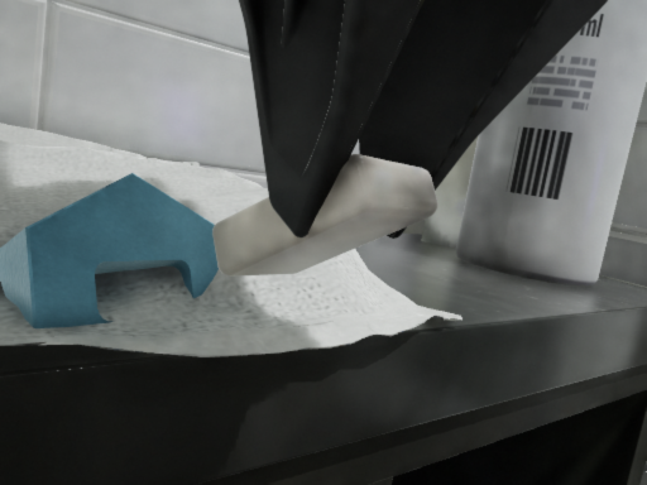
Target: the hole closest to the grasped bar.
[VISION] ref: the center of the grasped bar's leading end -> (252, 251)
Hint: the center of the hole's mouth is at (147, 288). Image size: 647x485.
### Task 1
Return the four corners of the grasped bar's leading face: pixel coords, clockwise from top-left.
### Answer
(207, 225), (284, 229), (292, 274), (215, 276)
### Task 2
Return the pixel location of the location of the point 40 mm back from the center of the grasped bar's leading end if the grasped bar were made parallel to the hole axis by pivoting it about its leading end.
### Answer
(371, 205)
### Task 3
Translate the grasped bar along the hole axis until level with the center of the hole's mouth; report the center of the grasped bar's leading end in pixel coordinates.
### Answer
(189, 275)
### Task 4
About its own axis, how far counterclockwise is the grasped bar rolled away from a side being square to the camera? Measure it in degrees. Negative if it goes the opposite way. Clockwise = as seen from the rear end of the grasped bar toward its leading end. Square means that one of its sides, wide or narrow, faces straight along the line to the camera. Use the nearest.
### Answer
-20
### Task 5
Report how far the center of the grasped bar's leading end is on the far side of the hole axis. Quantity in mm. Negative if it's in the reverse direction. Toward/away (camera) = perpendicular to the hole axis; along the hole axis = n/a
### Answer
14
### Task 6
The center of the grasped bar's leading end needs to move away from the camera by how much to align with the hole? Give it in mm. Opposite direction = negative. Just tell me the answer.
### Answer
-14
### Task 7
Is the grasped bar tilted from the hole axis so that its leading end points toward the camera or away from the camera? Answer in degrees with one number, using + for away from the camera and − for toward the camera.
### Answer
-2
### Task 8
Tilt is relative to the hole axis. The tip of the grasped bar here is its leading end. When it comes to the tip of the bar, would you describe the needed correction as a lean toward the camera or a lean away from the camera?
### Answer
Away
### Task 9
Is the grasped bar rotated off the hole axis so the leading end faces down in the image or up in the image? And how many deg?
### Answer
Down, 2 degrees
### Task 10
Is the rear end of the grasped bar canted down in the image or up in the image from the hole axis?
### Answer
Up
